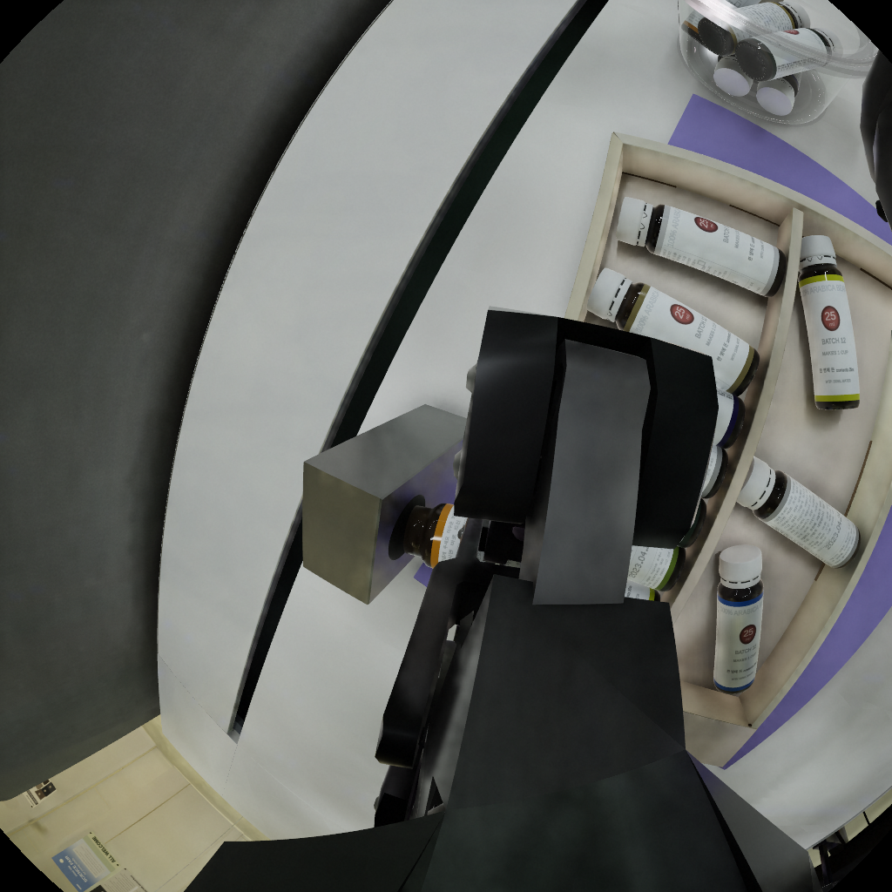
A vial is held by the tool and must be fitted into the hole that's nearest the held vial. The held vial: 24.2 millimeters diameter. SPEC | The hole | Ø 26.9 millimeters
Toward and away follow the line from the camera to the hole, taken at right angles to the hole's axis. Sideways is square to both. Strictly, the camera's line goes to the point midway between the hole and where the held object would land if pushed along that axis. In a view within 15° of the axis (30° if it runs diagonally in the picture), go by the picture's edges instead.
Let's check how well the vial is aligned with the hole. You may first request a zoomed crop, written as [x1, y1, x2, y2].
[360, 470, 480, 590]
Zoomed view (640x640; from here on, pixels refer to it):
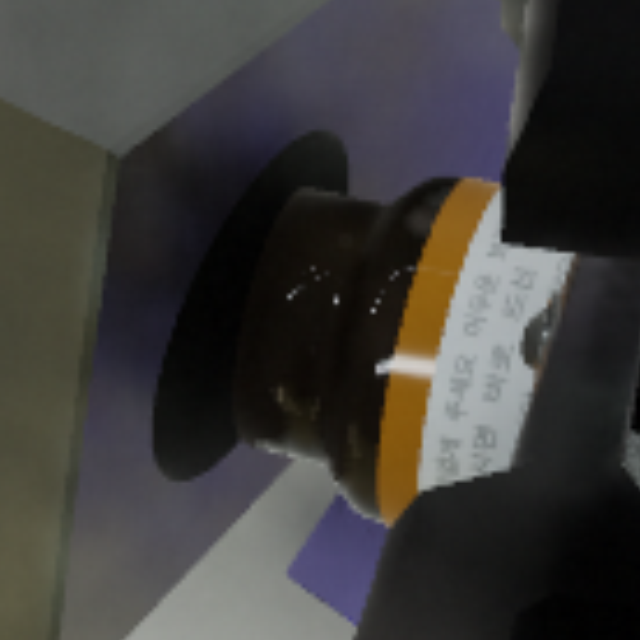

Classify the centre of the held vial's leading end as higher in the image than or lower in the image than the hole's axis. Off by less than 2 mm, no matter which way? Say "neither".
neither

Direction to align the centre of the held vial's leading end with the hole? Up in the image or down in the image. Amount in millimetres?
down, 0.2 mm

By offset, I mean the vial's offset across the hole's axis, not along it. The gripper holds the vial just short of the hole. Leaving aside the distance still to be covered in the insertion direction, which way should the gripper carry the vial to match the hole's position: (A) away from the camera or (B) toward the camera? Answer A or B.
A

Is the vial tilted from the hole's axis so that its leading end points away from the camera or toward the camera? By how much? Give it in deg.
toward, 2.8°

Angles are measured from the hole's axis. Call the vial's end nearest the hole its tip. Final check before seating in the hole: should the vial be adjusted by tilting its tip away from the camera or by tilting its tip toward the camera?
It should be adjusted by tilting its tip 2.8° away from the camera.

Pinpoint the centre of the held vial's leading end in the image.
(280, 317)

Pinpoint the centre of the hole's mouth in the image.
(255, 307)

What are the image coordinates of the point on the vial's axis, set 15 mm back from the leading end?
(490, 366)

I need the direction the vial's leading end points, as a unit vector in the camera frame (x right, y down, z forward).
[-0.96, -0.17, 0.22]

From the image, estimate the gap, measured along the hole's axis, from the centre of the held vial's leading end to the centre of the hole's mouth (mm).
2.8 mm

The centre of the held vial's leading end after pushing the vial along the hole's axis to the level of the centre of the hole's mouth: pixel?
(245, 300)

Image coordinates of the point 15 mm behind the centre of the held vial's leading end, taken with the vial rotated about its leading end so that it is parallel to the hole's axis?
(475, 406)

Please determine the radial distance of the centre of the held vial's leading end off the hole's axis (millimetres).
2.6 mm
